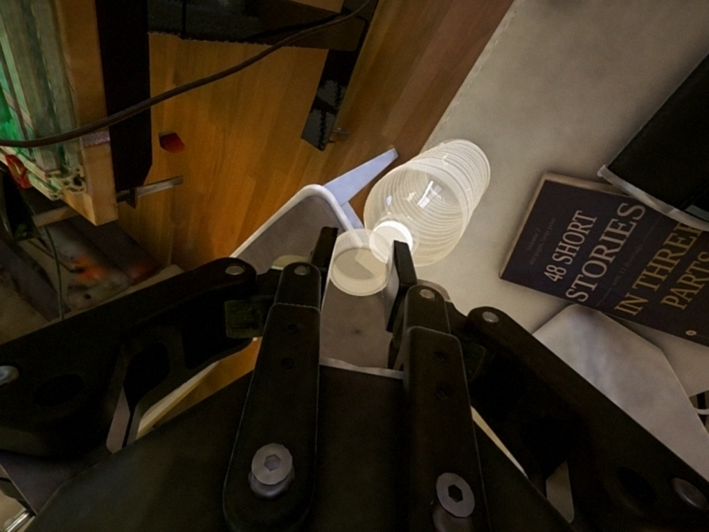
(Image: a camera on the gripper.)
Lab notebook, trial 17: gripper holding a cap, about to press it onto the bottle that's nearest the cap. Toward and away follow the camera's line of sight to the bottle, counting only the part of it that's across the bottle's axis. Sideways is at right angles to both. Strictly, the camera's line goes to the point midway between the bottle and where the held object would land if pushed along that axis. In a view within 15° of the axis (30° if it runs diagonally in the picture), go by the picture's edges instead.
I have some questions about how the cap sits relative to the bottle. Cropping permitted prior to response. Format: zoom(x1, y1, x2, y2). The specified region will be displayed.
zoom(280, 160, 430, 310)
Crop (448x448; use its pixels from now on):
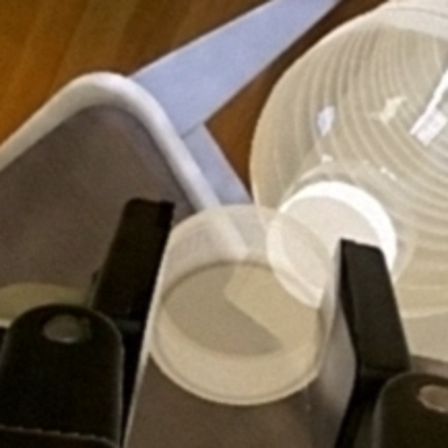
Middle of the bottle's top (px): (323, 254)
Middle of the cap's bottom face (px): (242, 287)
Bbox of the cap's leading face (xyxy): [148, 203, 338, 362]
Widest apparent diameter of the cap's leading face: 190 px
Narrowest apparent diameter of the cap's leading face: 158 px
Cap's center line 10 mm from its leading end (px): (239, 328)
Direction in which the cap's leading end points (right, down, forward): [0.07, -0.58, 0.81]
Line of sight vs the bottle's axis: 32°
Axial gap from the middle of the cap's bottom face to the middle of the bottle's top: 28.2 mm
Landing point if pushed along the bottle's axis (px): (313, 218)
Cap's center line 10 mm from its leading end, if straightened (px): (212, 318)

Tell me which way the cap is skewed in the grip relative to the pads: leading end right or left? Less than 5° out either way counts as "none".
none

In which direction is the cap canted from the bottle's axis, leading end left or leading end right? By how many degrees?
21° left

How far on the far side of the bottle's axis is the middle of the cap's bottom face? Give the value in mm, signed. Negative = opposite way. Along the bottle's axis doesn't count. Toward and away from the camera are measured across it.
-3.8

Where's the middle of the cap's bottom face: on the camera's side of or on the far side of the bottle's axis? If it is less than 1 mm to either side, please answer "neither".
Camera's side
